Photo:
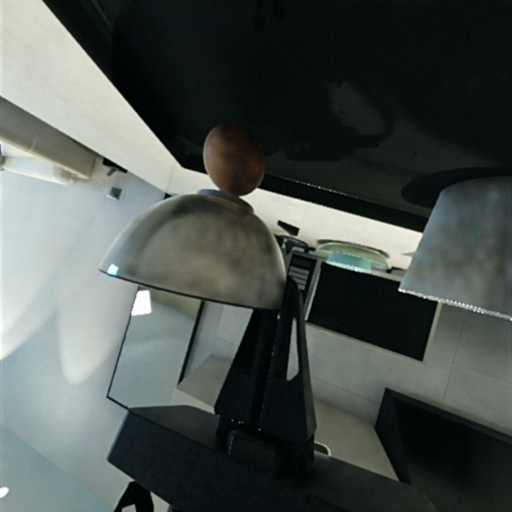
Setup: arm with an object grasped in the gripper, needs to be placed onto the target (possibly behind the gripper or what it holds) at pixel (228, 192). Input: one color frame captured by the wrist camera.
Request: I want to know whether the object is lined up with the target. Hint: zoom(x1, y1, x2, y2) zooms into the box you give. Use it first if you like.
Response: zoom(120, 140, 290, 310)
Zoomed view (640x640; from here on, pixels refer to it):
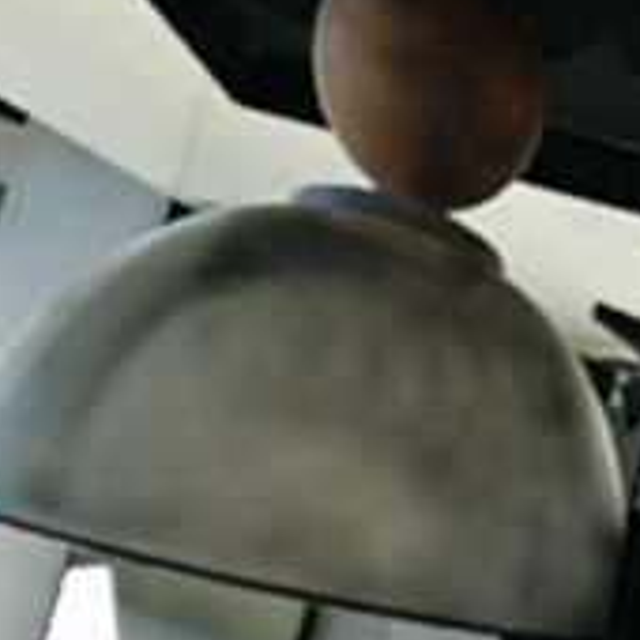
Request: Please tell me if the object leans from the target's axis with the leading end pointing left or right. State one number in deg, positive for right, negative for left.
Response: 0
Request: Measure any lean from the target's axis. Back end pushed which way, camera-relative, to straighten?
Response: Away from the camera.
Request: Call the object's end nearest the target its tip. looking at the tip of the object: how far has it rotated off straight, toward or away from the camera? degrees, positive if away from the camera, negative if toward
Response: +8°
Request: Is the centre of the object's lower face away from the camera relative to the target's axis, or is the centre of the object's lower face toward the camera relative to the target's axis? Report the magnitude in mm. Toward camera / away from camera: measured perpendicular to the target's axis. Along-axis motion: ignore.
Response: Can't tell exactly from this view: somewhere between 2 mm toward and 10 mm away. I'd look again from closer, or from another side.
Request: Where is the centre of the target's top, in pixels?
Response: [407, 197]
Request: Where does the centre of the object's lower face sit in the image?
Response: [397, 246]
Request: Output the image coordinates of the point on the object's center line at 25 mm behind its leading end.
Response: [364, 364]
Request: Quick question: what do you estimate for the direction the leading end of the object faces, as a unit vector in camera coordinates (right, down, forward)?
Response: [0.23, -0.96, 0.15]
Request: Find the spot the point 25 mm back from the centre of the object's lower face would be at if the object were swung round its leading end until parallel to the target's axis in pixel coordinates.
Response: [363, 366]
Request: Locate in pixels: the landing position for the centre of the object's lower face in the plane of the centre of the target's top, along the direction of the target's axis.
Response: [411, 198]
